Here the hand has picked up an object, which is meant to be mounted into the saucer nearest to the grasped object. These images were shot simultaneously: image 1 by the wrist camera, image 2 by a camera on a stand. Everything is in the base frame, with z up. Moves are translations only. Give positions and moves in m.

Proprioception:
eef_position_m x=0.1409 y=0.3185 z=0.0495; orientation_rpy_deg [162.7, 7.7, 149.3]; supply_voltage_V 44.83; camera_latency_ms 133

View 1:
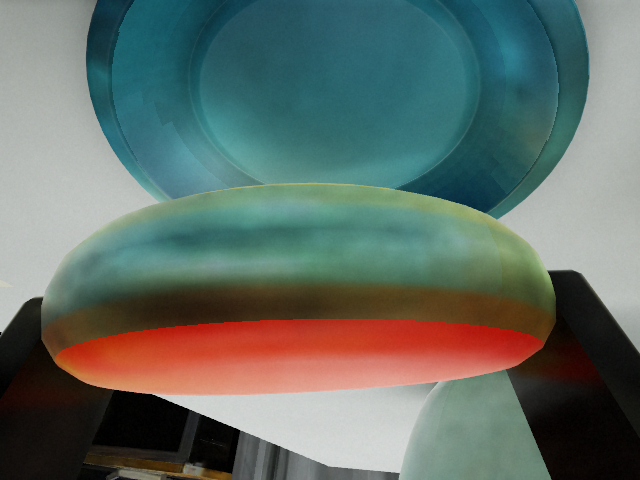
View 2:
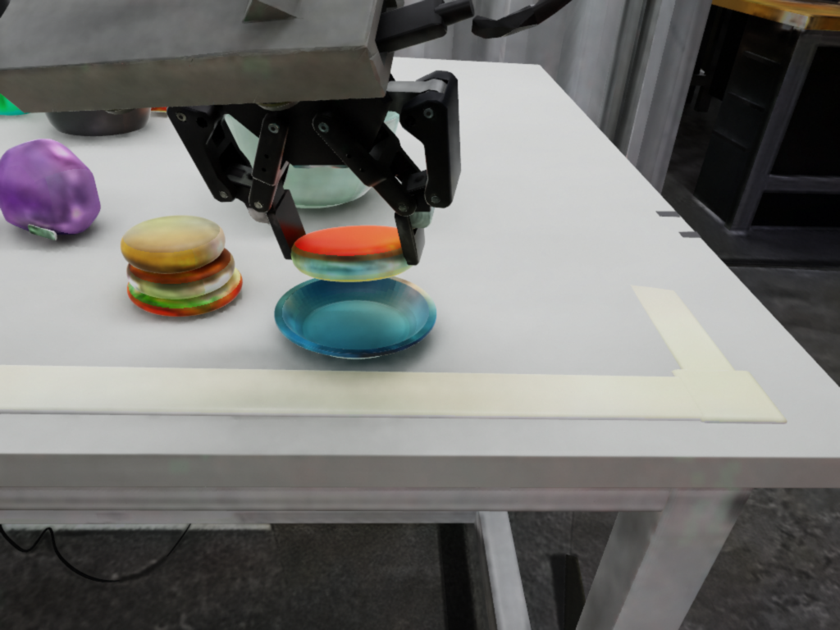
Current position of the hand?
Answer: x=0.1409 y=0.3185 z=0.0495
